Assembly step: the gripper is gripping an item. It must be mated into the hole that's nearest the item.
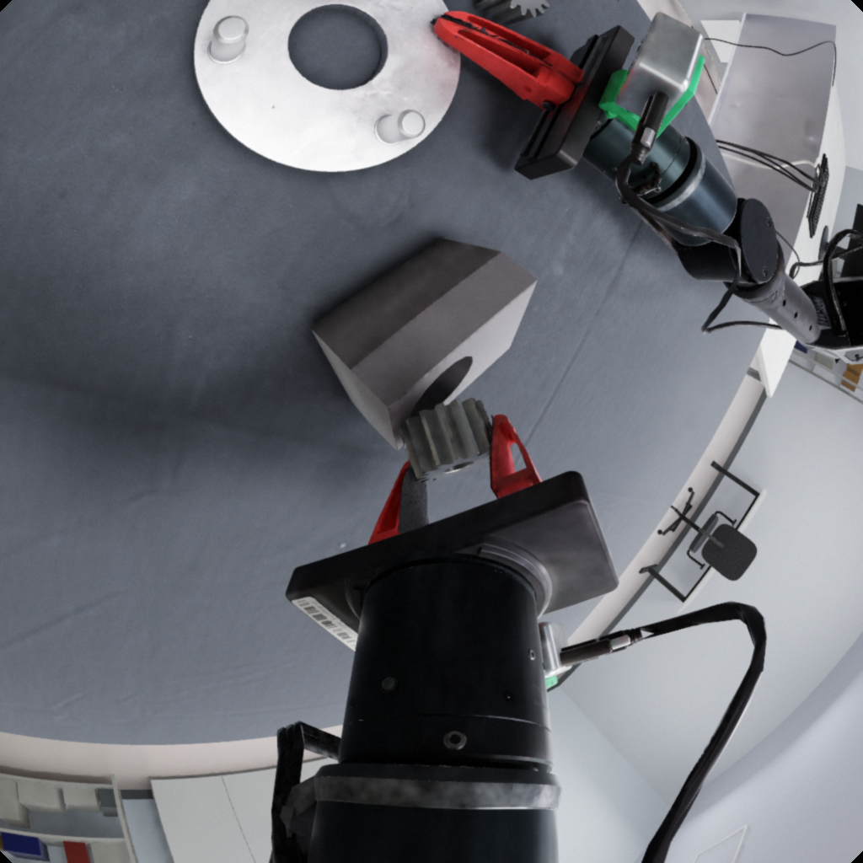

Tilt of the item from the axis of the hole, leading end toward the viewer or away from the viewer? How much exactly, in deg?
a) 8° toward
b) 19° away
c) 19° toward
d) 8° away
d
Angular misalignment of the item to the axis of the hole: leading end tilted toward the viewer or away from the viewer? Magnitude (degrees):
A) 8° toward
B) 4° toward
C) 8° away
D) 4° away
C
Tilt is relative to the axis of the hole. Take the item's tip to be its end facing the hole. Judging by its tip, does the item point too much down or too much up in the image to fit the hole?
up
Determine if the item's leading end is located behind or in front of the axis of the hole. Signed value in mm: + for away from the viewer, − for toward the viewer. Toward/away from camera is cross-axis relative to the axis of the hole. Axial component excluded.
-0.9
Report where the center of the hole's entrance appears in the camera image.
(442,389)
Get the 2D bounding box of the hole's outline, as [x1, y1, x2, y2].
[410, 356, 472, 421]
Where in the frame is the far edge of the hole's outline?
(448,396)
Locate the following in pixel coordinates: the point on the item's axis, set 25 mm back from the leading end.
(457,465)
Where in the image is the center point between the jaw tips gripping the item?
(453,436)
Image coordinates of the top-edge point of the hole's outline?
(472,357)
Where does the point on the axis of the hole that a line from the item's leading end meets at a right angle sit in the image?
(455,402)
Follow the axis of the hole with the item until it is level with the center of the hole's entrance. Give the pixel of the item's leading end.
(427,404)
